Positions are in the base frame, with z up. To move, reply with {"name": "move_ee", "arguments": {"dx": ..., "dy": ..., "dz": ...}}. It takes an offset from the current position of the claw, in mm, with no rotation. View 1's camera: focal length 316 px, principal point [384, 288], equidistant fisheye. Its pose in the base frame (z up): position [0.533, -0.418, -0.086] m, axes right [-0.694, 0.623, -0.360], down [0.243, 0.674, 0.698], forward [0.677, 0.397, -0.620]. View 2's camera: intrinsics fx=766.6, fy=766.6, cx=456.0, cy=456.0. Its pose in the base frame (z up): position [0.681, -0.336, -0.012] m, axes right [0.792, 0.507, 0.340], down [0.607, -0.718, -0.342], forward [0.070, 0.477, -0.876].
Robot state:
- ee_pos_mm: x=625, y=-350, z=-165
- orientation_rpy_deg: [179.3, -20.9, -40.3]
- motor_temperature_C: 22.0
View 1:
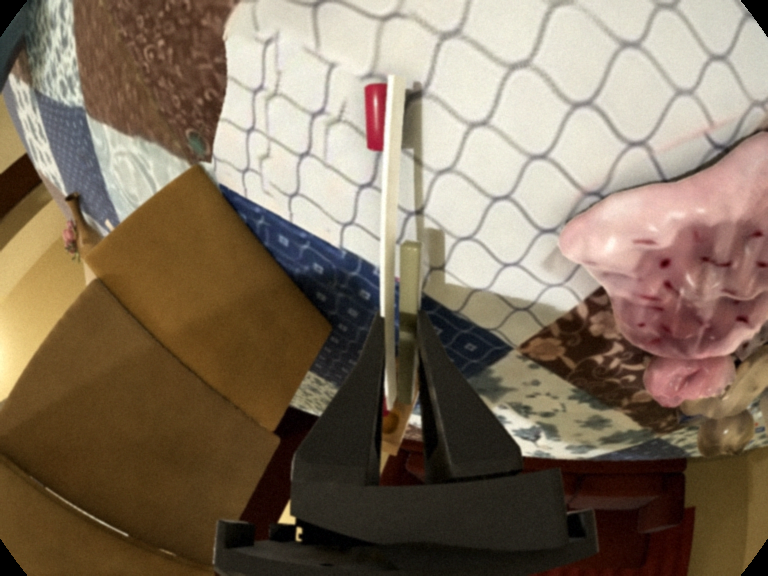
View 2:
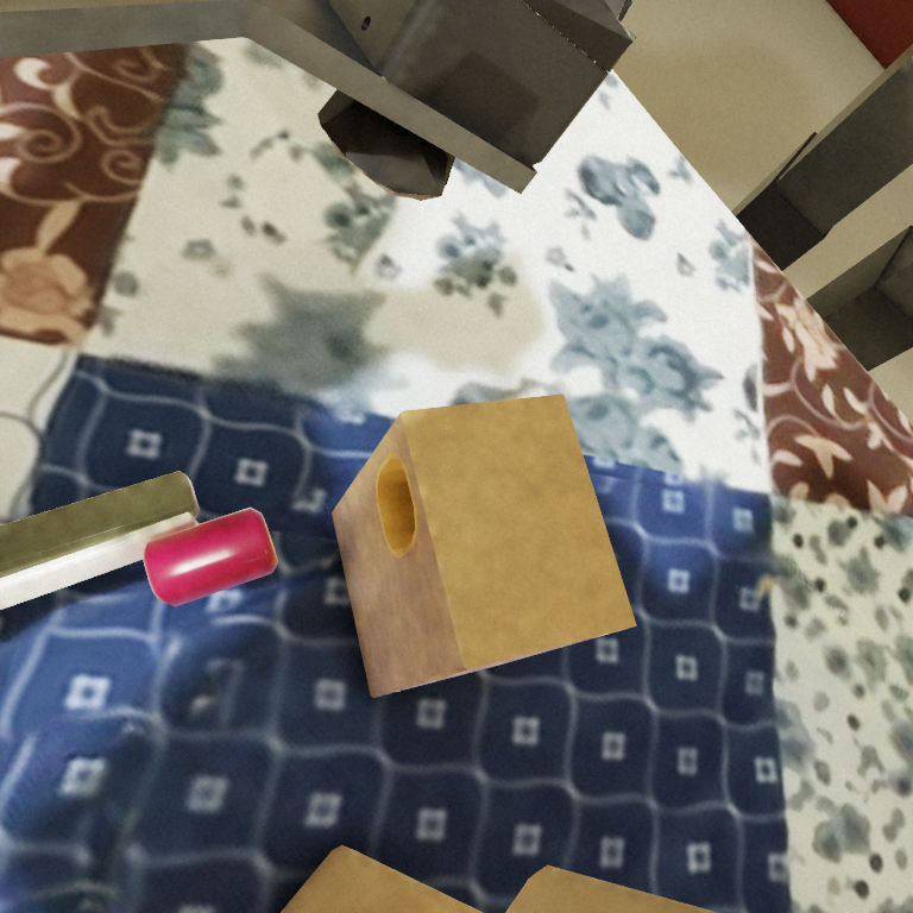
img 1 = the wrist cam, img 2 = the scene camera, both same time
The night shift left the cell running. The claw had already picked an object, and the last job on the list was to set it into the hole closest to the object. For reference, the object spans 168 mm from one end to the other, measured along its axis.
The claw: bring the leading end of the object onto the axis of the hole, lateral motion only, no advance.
{"name": "move_ee", "arguments": {"dx": -2, "dy": 2, "dz": -1}}
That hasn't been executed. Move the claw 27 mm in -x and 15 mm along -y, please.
{"name": "move_ee", "arguments": {"dx": -27, "dy": -15, "dz": 0}}
